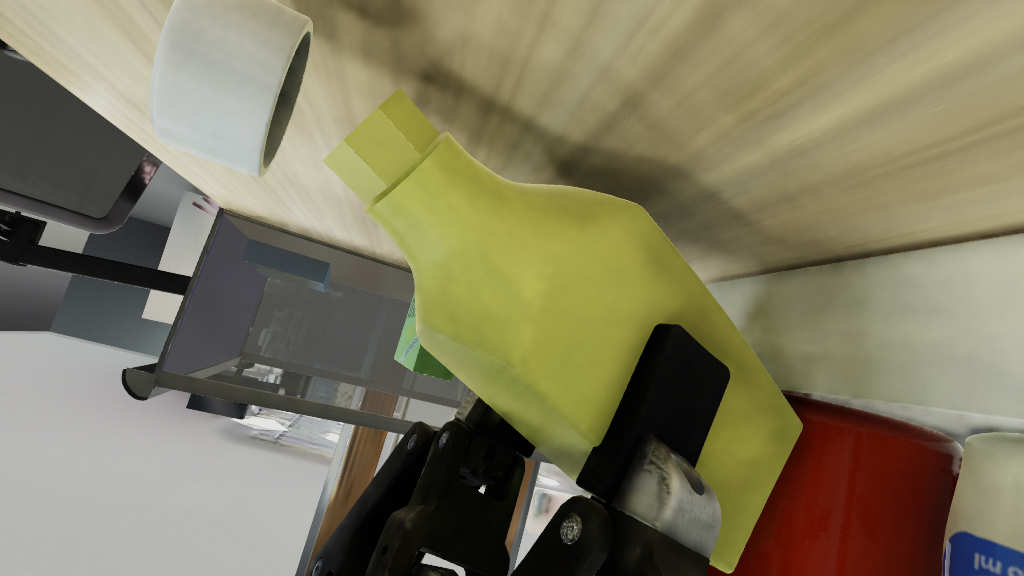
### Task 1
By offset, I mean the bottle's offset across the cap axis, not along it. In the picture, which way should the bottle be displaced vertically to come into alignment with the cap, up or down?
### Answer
Down
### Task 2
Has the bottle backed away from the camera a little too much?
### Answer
Yes
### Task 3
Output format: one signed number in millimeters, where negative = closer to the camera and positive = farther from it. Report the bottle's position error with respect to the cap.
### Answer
13.1
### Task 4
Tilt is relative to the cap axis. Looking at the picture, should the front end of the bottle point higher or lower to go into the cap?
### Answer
lower
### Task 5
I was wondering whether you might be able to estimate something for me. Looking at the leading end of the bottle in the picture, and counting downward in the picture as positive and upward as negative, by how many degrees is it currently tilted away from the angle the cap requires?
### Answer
-25°
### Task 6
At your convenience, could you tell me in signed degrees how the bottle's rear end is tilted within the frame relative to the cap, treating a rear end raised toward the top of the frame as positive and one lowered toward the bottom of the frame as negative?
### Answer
-25°
